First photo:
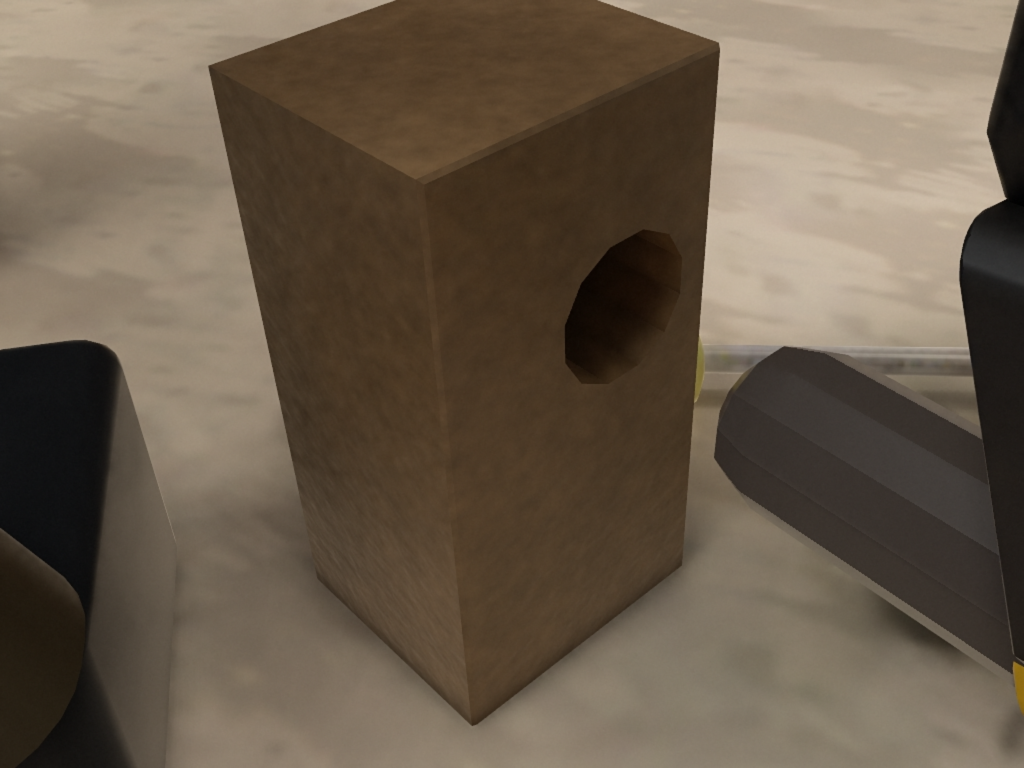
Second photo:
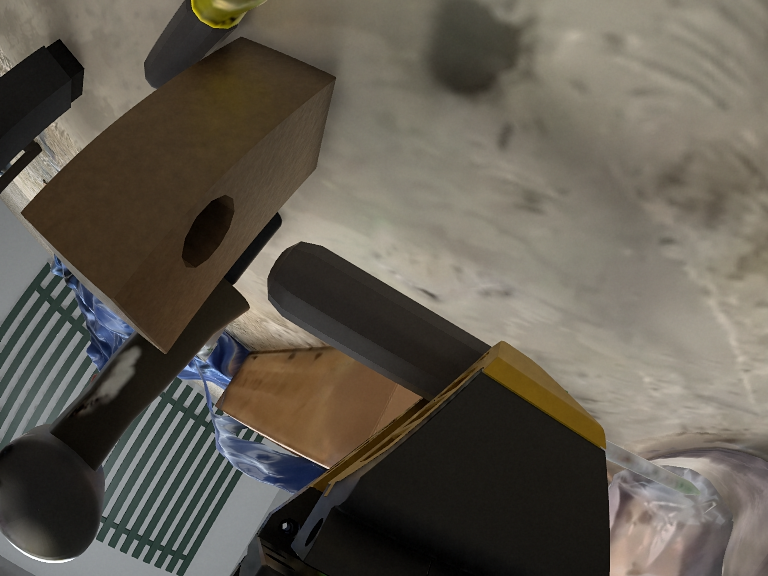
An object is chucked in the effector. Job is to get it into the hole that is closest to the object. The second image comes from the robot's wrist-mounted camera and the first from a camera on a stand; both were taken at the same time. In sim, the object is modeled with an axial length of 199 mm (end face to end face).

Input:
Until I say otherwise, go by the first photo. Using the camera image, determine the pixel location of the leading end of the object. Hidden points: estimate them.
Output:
(744, 401)
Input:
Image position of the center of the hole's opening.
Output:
(625, 309)
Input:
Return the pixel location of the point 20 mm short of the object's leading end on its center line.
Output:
(868, 473)
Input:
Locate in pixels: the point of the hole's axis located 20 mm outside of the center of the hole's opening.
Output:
(730, 368)
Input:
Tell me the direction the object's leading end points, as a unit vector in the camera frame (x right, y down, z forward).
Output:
[-0.67, -0.45, 0.59]
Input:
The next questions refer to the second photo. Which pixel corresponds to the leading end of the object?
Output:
(277, 265)
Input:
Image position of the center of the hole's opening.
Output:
(209, 232)
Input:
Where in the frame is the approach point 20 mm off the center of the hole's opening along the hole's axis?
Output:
(261, 265)
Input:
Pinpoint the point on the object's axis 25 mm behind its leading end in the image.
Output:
(350, 308)
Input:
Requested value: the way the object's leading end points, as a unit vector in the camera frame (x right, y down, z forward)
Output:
[-0.86, -0.50, -0.03]
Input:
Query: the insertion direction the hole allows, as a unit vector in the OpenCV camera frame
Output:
[-0.86, -0.52, -0.03]
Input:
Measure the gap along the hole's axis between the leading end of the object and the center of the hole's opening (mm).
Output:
23.6
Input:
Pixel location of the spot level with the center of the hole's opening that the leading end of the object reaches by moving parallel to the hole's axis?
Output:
(216, 226)
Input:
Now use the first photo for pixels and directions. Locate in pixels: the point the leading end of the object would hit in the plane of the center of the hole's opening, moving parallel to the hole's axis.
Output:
(620, 329)
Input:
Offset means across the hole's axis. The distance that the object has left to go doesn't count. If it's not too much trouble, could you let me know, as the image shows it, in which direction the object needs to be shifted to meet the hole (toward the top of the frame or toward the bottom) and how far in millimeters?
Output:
Toward the top of the frame, 3.0 mm
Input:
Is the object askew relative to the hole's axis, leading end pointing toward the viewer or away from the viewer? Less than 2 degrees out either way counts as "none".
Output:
none
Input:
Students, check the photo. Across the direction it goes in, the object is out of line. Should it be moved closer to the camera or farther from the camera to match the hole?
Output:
Closer
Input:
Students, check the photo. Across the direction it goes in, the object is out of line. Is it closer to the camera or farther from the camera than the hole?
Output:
Farther
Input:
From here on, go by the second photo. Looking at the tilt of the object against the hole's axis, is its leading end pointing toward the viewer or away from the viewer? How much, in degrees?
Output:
0.2 degrees toward
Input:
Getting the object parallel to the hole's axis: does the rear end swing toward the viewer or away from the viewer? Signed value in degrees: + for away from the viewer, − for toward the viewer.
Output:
-0.2
